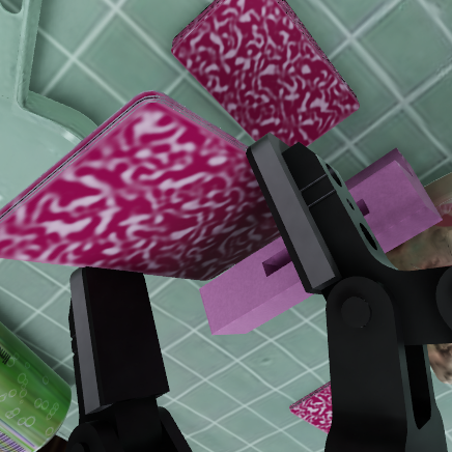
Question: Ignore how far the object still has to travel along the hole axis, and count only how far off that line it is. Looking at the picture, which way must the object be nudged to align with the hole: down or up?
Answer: Up
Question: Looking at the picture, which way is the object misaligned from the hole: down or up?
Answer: Down
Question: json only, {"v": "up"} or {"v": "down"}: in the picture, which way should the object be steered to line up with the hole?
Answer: {"v": "up"}
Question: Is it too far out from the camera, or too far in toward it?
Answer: Too far in toward the camera, 13.9 mm.
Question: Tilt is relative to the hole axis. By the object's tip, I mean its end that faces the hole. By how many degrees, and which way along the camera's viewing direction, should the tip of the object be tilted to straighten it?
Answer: 4° toward the camera
